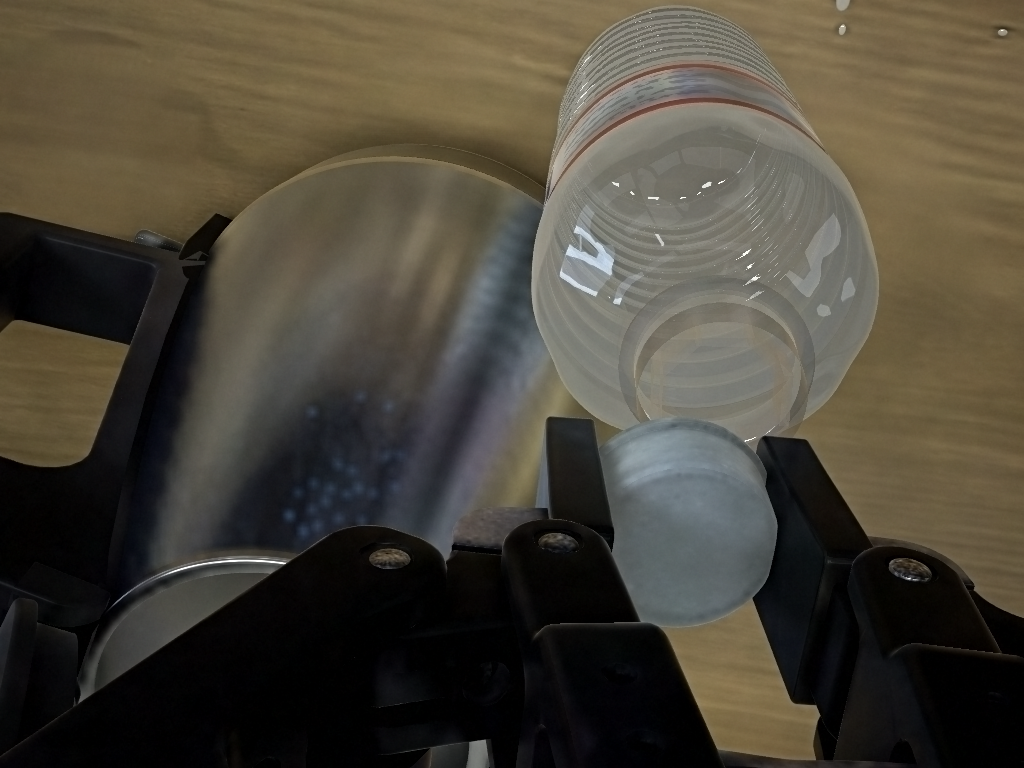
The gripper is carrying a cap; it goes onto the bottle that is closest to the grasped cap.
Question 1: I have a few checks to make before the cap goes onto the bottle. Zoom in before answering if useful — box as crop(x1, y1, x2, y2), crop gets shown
crop(480, 280, 910, 710)
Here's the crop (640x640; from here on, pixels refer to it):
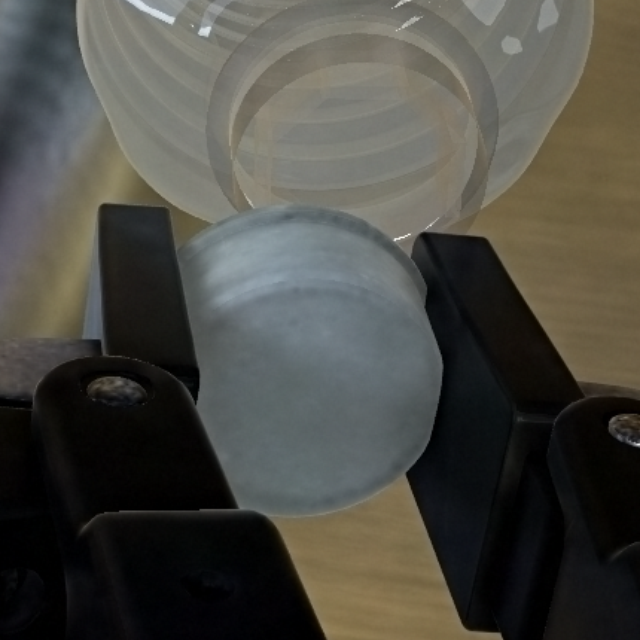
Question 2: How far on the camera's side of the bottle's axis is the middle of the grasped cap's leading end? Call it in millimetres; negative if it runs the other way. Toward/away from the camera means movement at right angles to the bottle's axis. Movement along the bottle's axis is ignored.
-10.3
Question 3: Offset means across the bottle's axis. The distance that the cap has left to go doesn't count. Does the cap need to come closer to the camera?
Yes.
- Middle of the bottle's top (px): (359, 179)
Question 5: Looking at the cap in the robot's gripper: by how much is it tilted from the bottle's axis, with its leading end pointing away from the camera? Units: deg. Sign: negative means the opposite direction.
+1
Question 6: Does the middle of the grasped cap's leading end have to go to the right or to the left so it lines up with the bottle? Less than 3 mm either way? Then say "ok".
Right
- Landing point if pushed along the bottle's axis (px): (279, 278)
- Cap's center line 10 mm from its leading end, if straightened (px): (288, 393)
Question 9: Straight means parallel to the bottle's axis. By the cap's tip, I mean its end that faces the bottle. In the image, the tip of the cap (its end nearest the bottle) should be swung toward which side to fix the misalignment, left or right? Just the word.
right
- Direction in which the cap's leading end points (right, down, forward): [-0.01, -0.42, 0.91]
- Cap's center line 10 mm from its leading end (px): (298, 391)
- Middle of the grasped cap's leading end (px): (284, 335)
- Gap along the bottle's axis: 11.1 mm
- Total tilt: 5°
